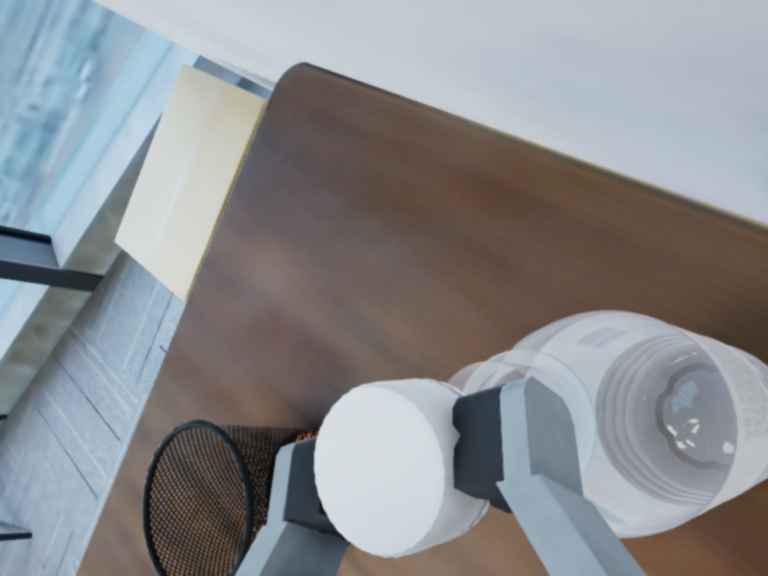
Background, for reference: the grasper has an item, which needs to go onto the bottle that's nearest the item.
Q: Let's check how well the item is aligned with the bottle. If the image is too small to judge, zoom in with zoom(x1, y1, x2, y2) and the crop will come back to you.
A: zoom(320, 246, 650, 576)
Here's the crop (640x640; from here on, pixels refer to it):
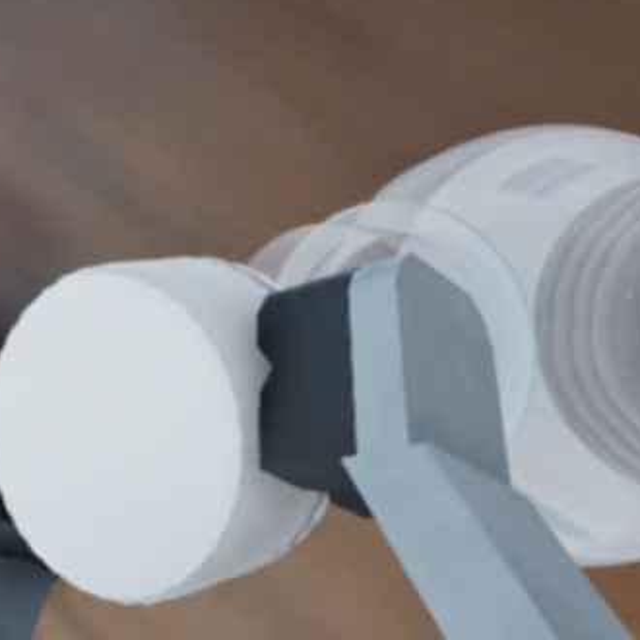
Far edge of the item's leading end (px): (92, 417)
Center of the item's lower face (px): (211, 410)
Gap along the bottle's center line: 22.8 mm
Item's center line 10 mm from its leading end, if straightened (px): (153, 416)
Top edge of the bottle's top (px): (370, 201)
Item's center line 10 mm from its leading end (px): (155, 422)
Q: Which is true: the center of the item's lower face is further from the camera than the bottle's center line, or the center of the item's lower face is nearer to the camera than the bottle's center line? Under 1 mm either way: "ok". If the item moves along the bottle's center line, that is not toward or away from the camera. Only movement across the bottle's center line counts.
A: Further
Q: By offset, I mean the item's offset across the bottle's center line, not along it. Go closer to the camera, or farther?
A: Closer.
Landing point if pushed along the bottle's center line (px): (321, 399)
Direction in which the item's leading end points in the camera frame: [0.59, 0.09, 0.80]
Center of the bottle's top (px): (387, 346)
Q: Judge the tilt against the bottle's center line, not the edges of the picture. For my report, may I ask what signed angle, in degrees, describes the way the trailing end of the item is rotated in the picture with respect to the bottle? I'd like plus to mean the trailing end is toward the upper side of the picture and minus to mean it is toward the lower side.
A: -3.1°
